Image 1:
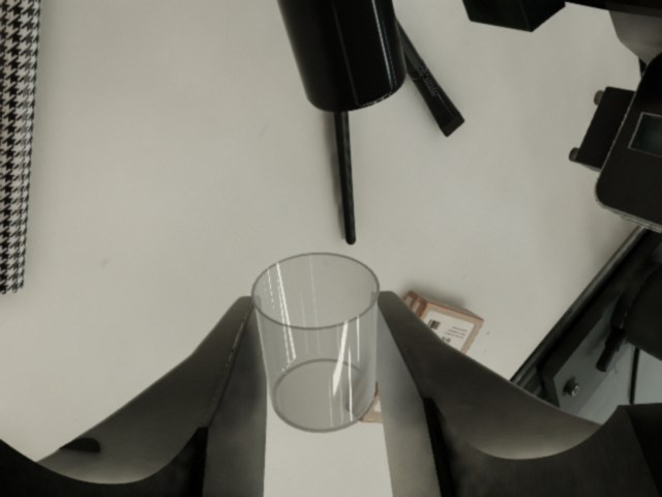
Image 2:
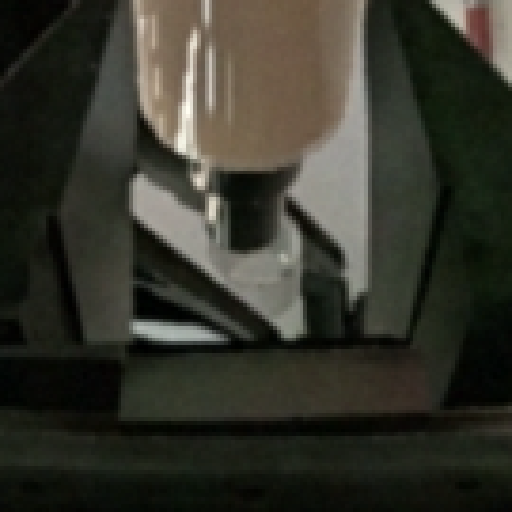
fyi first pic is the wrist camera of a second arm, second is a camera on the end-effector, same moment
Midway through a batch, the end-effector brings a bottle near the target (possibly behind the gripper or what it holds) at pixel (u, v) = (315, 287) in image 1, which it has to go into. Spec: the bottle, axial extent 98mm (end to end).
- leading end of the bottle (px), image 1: [357, 89]
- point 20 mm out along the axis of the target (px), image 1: [308, 187]
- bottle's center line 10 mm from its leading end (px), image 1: [342, 29]
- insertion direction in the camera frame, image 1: [0.04, 0.83, 0.55]
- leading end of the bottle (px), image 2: [243, 224]
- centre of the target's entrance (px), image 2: [255, 245]
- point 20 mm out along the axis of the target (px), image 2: [250, 209]
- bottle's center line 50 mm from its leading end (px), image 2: [247, 43]
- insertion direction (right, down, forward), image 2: [0.07, 0.55, 0.83]
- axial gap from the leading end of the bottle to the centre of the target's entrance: 33.8 mm
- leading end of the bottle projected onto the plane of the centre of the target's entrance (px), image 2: [252, 285]
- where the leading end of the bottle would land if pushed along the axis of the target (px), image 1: [362, 266]

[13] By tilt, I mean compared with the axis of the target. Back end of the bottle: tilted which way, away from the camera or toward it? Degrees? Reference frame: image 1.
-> Toward the camera, 4°

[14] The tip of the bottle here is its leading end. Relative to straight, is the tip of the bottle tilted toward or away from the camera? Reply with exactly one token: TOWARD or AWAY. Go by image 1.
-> AWAY

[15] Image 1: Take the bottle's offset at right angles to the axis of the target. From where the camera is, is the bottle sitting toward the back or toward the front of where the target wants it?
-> back
